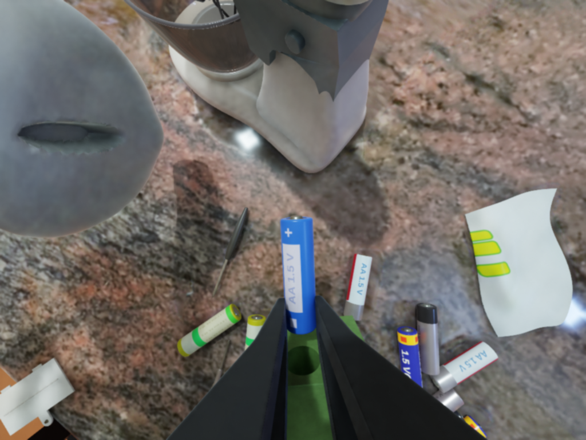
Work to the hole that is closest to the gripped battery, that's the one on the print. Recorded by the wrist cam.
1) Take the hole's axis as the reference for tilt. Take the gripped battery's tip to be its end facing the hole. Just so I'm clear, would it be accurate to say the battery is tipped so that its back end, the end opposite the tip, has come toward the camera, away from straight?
No
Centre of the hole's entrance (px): (302, 359)
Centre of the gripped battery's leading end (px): (301, 326)
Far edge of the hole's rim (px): (301, 345)
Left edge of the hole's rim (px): (284, 360)
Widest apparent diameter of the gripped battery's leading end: 31 px
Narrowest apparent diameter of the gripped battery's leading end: 18 px
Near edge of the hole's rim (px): (303, 375)
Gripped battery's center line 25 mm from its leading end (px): (298, 273)
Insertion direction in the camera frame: [0.05, 0.97, 0.23]
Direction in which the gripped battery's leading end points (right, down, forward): [0.05, 0.99, 0.11]
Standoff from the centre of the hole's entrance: 18.5 mm
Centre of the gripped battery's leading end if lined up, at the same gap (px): (300, 325)
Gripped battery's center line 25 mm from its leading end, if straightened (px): (298, 276)
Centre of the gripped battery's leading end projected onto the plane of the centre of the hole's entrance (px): (303, 360)
